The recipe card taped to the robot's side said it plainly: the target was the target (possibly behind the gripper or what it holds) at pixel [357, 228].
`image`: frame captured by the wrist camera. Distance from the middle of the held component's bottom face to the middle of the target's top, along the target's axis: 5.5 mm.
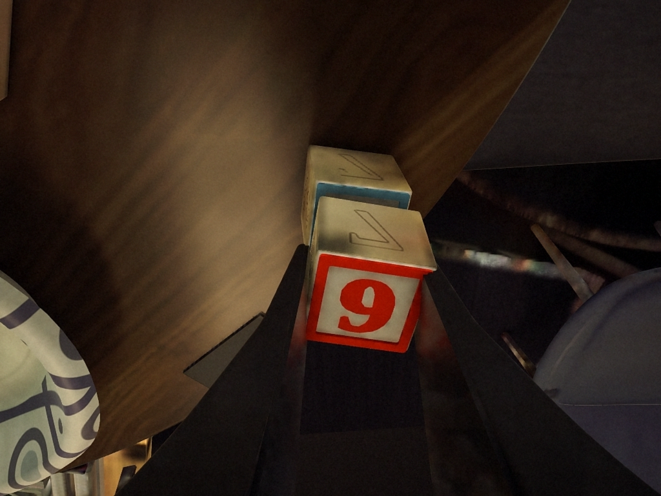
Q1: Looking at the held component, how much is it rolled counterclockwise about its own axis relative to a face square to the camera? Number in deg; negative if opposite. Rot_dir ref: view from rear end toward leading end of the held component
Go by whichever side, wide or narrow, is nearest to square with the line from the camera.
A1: -14
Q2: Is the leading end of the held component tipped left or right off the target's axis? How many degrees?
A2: Right, 5 deg
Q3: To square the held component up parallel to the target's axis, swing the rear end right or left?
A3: Right
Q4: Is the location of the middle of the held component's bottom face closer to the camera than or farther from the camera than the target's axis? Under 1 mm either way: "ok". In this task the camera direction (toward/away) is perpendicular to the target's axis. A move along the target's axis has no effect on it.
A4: Farther
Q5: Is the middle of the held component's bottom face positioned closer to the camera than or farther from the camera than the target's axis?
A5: Farther
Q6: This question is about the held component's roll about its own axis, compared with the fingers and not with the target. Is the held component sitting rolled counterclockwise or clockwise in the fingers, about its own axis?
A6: Clockwise
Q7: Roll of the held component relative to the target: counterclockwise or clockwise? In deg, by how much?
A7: Clockwise, 1 deg
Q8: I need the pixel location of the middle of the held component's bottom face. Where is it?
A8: [360, 244]
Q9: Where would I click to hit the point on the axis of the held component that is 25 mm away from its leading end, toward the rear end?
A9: [363, 299]
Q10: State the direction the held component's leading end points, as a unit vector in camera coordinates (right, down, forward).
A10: [0.02, -0.57, 0.82]
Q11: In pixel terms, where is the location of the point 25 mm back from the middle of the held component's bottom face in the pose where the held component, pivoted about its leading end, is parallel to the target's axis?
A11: [371, 299]
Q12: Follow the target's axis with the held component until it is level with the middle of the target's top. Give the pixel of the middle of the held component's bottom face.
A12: [358, 235]
